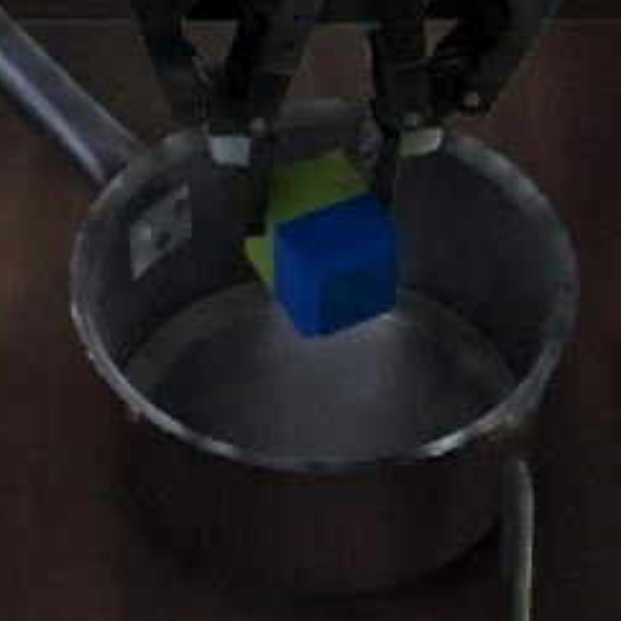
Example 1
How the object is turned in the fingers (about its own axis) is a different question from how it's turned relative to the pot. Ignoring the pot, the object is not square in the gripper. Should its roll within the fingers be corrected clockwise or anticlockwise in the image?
Clockwise
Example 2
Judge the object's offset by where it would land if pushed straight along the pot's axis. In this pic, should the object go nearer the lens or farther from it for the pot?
Farther
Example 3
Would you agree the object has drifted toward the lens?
Yes
